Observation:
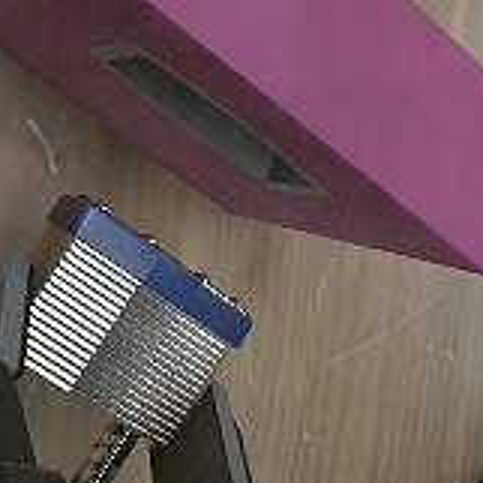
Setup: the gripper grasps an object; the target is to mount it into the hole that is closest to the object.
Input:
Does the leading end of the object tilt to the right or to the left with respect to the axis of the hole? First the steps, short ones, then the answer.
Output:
Leading end at [164, 248]
50 mm back along its center line: [44, 432]
If it were straight, that would be at [50, 437]
The difference has a component of 8.0 px to the left
At about 4.43 px/mm, that's 8.0 / 4.43 = 1.8 mm
Its back end leans asin(1.8 / 50) = 2° that way, so its leading end points to the right
So: Right

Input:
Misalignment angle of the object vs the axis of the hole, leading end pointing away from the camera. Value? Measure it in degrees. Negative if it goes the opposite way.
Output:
-1
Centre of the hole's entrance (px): [210, 124]
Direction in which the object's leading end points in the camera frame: [0.55, -0.82, 0.16]

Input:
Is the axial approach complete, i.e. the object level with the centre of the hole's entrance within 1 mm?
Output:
No
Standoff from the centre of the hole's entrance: 31.7 mm
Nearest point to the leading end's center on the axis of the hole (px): [143, 234]
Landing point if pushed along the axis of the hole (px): [231, 136]
